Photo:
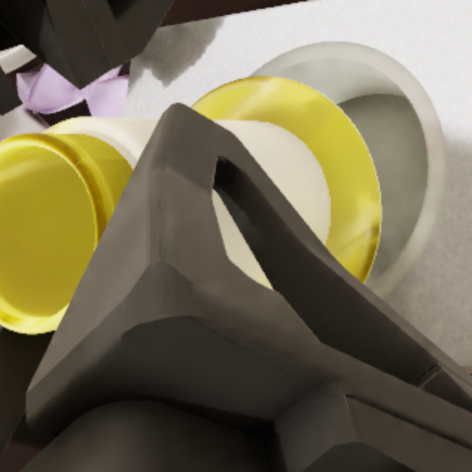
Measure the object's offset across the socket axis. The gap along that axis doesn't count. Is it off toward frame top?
No

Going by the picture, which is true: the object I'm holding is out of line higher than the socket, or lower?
lower

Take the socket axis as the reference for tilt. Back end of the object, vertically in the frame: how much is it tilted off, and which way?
13°, down

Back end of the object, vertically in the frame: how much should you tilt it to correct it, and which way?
13°, up

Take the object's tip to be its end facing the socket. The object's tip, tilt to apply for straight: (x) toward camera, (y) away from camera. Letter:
x
